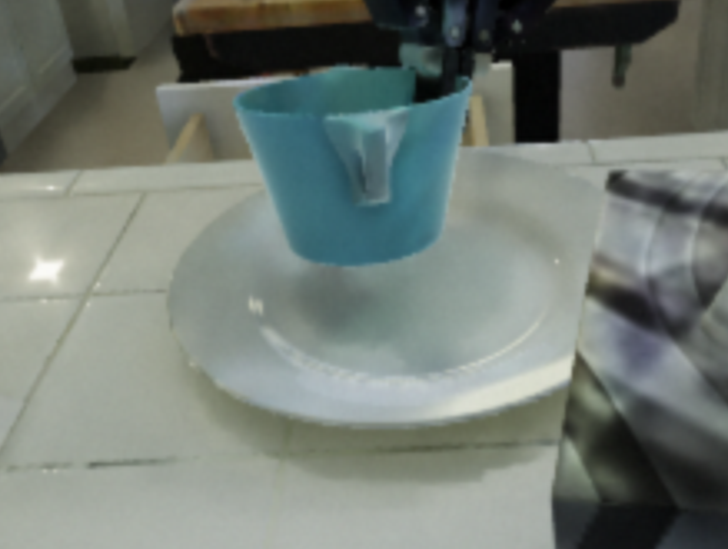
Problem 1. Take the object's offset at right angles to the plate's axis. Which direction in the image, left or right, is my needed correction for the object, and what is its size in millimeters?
Right, 17.5 mm

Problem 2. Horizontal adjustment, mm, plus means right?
17.5 mm

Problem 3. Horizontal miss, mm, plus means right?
-17.5 mm

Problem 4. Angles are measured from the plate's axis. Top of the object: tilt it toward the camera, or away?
Toward

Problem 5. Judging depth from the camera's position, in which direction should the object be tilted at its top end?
Toward the camera's position
